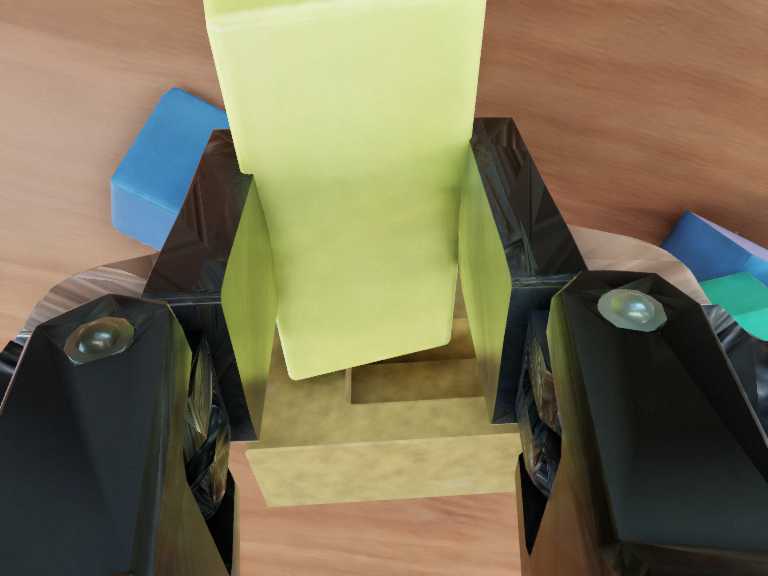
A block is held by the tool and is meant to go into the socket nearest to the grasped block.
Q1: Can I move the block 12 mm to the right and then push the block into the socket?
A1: Not yet. Twist the block 13.0° clockwise, as seen from its back end. Then make that move, and push it straight in.

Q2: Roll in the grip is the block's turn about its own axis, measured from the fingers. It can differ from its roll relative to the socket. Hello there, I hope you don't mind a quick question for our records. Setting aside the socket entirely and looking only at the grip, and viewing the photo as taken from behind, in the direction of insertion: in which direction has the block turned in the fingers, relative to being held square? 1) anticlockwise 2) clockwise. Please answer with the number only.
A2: 1

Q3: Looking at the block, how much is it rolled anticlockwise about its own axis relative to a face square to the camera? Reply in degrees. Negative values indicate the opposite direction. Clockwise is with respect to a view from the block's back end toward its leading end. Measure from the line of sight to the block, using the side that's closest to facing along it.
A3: 11.7
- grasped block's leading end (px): (363, 332)
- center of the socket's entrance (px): (429, 357)
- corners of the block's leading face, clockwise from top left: (277, 320), (426, 287), (453, 346), (290, 385)
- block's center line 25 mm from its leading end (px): (356, 226)
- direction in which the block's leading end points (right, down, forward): [0.02, 0.70, 0.72]
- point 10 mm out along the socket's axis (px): (431, 324)

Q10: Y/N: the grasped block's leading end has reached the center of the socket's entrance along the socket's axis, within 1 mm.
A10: no
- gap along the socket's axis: 8 mm
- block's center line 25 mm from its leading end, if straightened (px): (354, 229)
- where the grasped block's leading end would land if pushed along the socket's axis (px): (365, 360)
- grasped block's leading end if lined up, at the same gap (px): (431, 330)
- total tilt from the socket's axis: 1.6°
